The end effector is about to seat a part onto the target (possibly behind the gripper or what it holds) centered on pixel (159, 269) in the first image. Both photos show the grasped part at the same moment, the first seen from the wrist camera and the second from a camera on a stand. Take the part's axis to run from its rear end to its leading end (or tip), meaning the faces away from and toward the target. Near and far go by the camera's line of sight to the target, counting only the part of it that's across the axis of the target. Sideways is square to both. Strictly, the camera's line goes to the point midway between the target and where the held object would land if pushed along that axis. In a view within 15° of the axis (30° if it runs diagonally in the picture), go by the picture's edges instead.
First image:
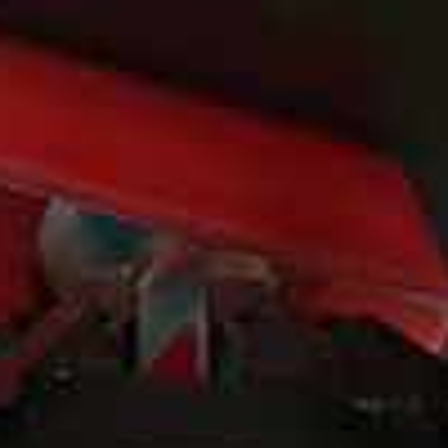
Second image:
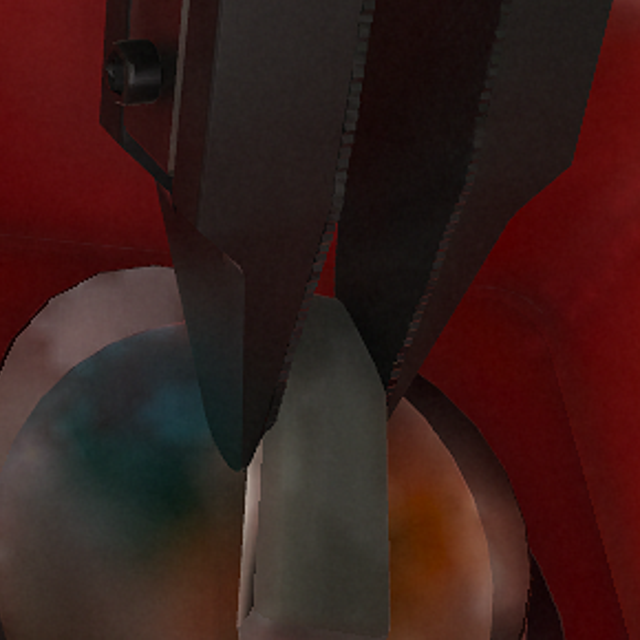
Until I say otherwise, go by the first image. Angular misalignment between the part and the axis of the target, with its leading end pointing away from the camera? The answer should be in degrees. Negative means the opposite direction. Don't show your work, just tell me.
-1.2
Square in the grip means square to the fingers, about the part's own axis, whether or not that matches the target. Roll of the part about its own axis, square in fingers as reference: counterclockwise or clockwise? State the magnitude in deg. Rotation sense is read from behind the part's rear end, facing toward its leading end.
27.1 deg clockwise
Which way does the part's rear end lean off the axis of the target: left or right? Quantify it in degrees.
0.7 deg left
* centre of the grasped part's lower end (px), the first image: (159, 294)
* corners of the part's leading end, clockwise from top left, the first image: (171, 235), (218, 254), (147, 347), (104, 331)
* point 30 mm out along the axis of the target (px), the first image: (159, 356)
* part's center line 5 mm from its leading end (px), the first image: (158, 308)
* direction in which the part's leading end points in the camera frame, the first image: [0.05, -0.51, 0.86]
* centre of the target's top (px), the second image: (277, 520)
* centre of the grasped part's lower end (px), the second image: (303, 485)
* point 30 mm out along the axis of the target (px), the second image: (378, 372)
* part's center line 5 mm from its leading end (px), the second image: (318, 462)
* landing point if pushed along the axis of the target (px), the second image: (277, 523)
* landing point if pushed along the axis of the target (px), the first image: (159, 270)
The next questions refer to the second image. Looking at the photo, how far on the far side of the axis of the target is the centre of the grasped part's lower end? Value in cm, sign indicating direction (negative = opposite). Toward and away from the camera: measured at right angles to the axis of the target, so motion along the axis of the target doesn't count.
-0.02
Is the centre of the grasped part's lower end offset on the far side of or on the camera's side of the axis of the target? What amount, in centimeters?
0.02 cm to the camera's side
